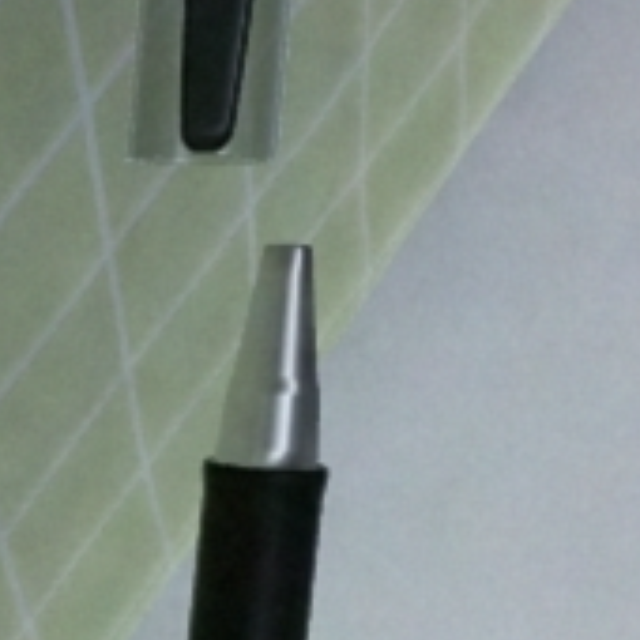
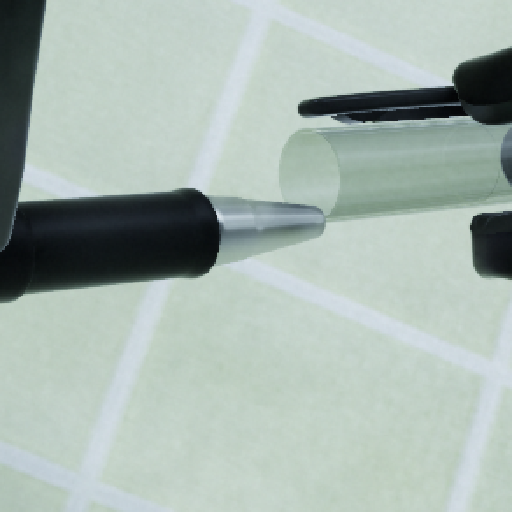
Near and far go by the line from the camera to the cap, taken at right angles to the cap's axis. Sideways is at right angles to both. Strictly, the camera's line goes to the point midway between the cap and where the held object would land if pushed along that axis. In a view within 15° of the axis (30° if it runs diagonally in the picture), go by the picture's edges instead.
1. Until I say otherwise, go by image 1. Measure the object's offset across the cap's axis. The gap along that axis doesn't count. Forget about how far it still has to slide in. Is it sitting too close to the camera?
No
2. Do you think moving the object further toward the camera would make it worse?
No
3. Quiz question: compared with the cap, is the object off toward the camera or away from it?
Away from it
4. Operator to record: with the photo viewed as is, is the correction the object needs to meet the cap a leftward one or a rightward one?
Leftward
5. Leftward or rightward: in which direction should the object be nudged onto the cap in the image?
Leftward
